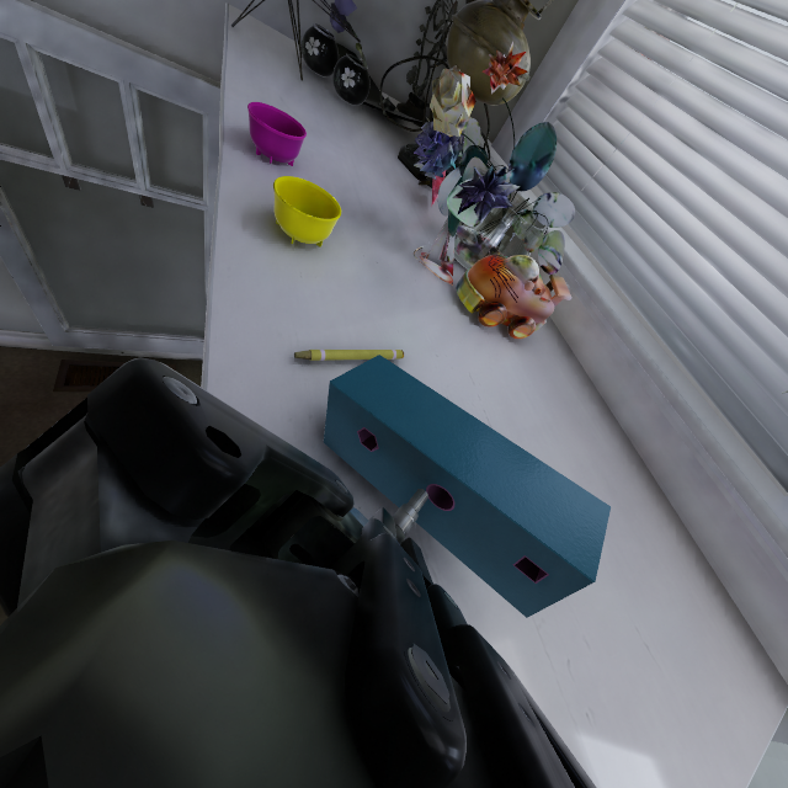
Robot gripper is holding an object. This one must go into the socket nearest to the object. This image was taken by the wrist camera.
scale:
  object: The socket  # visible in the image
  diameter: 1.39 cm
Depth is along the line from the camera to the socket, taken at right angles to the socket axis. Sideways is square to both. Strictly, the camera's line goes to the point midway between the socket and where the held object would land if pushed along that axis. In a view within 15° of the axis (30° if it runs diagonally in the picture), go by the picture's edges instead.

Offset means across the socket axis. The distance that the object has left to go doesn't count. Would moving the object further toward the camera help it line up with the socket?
No

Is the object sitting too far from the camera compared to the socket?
No

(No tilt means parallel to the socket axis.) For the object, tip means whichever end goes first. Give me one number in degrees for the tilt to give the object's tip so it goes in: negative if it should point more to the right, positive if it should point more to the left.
-3°

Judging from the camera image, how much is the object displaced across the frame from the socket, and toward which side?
7 mm toward the left
